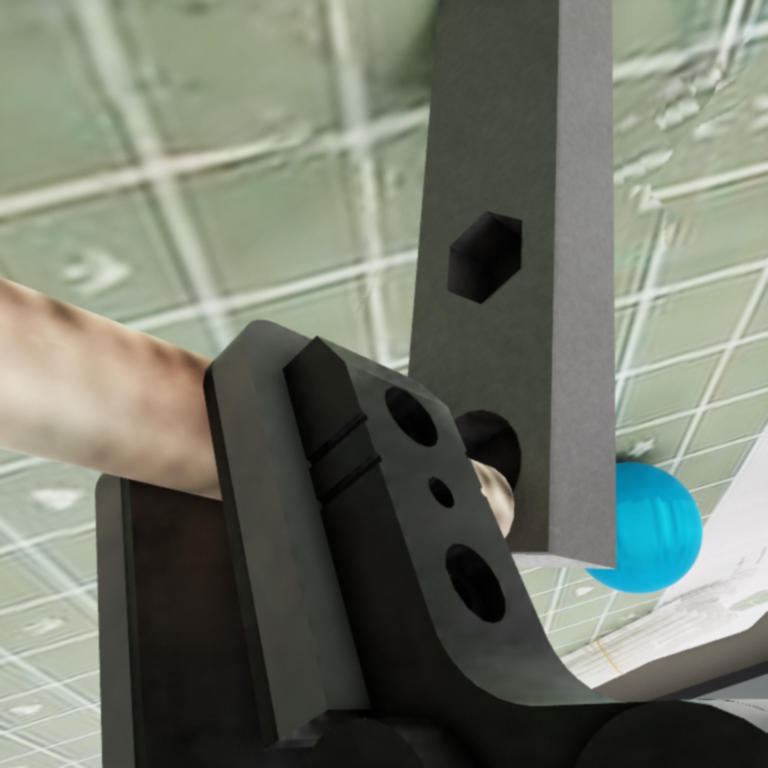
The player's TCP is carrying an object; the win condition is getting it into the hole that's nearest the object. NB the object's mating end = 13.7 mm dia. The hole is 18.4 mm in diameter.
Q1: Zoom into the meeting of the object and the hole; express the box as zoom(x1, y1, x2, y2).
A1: zoom(330, 340, 710, 720)
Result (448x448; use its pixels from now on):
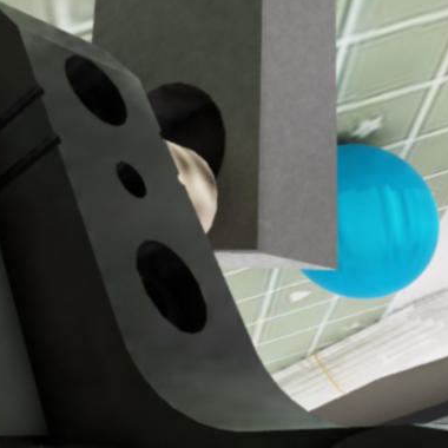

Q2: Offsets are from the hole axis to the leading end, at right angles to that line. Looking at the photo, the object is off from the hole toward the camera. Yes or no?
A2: Yes

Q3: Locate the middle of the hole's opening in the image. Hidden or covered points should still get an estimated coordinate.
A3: (168, 147)

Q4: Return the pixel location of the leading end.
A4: (174, 202)

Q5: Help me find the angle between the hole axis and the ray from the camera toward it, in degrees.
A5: 39

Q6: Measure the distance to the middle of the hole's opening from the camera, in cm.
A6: 12.0 cm

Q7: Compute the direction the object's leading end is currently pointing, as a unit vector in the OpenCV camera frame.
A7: [0.68, 0.30, 0.67]

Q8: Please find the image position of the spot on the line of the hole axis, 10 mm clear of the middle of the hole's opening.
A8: (121, 132)

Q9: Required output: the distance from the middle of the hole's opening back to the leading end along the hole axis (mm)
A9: 6.1

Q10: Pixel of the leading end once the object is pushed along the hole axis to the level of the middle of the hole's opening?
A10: (202, 210)
